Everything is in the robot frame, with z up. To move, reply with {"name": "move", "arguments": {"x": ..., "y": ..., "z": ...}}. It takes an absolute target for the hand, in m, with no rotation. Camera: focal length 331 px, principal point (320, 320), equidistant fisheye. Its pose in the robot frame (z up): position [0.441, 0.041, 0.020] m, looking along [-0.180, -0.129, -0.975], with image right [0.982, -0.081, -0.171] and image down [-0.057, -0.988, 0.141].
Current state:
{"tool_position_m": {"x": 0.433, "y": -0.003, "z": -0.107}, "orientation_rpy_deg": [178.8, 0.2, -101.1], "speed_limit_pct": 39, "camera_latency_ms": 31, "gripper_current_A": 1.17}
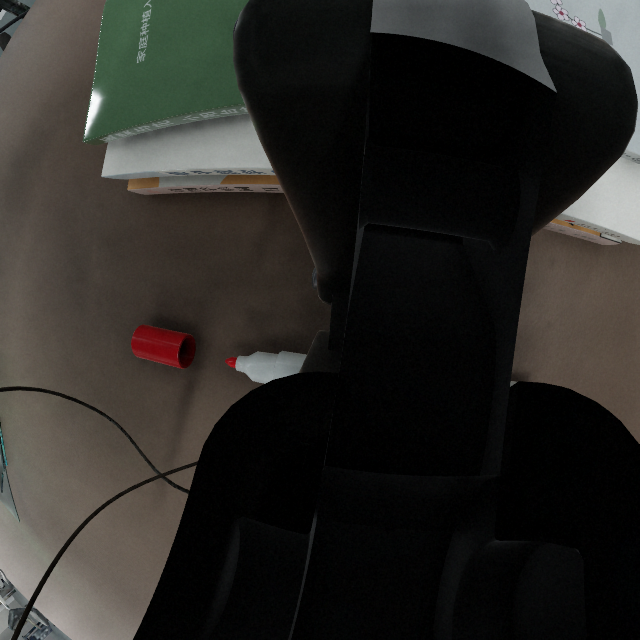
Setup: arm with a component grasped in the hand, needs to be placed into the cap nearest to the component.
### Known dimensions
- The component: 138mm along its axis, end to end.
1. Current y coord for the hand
-0.003 m
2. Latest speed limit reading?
39%
